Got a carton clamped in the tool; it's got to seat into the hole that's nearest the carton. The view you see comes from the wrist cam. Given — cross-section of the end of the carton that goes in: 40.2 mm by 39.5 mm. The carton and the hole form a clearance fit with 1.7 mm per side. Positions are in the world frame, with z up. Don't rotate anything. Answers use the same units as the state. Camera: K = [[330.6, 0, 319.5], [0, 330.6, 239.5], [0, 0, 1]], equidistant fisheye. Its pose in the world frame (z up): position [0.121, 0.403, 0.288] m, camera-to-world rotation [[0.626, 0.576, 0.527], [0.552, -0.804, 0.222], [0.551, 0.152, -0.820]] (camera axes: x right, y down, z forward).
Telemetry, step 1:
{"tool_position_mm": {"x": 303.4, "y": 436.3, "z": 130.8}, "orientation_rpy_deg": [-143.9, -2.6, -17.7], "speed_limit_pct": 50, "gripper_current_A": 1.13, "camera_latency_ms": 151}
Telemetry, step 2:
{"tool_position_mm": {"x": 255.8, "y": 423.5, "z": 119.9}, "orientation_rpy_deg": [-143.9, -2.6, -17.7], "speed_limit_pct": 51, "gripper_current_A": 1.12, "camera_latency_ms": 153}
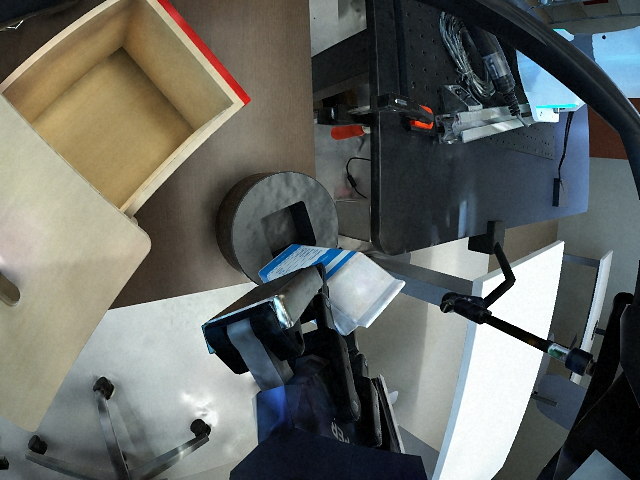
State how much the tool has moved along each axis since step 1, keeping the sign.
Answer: {"x": -47.6, "y": -12.8, "z": -10.9}
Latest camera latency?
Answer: 153 ms
